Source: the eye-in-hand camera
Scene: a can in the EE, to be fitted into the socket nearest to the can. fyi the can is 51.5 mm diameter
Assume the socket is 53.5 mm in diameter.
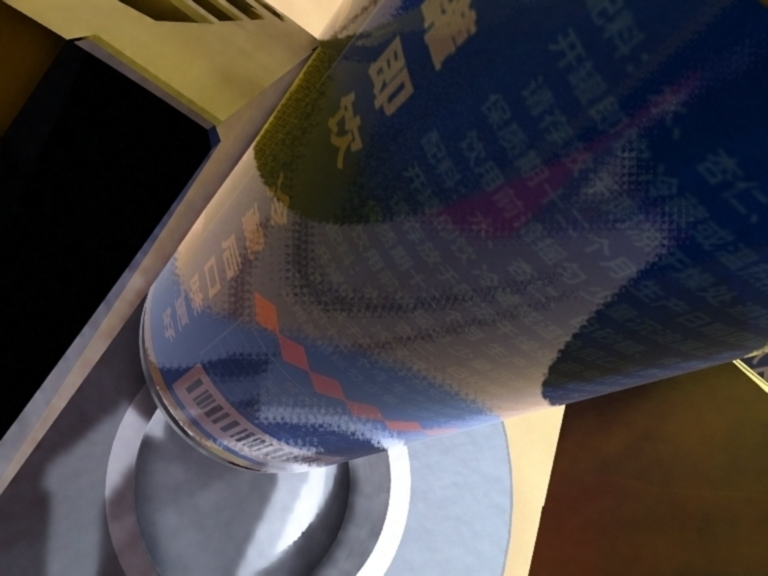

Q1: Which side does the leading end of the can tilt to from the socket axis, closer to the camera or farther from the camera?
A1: Closer
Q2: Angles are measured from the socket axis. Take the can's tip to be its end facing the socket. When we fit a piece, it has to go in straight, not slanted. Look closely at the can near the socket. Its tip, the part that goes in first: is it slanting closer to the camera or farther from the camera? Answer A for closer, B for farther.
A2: A
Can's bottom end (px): (269, 343)
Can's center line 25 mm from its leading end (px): (321, 307)
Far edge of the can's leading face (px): (370, 311)
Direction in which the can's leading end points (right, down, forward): [-0.49, 0.31, 0.82]
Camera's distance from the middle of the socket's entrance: 15.4 cm
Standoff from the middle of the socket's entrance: 10.3 mm
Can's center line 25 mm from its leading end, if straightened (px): (309, 315)
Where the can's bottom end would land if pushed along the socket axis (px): (256, 353)
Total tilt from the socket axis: 6°
